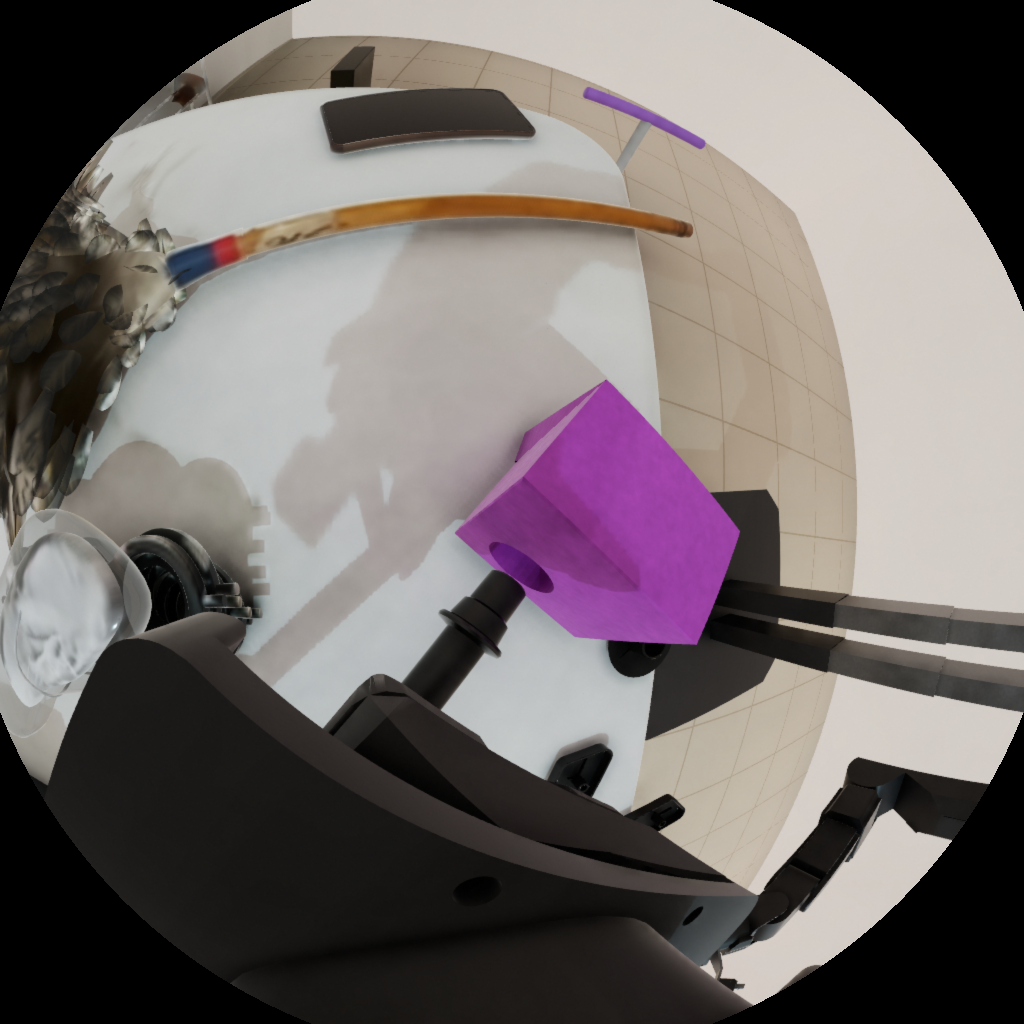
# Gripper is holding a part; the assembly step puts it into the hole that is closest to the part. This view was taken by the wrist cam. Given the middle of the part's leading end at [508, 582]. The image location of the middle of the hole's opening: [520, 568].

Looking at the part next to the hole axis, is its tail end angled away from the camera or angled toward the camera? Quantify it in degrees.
0°
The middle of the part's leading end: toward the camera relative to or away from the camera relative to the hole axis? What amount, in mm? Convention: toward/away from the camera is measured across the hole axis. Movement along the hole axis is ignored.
toward, 17 mm
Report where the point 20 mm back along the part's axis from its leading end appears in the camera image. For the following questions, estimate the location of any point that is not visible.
[474, 627]
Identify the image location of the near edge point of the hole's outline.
[529, 557]
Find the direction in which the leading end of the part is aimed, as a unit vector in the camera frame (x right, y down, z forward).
[0.57, -0.70, 0.42]
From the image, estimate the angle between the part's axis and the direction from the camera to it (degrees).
74°
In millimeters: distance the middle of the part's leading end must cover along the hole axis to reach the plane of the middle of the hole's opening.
13 mm
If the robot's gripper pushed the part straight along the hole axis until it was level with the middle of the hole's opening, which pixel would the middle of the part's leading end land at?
[528, 555]
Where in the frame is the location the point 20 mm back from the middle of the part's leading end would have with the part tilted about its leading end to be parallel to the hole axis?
[474, 627]
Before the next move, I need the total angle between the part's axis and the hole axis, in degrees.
0°
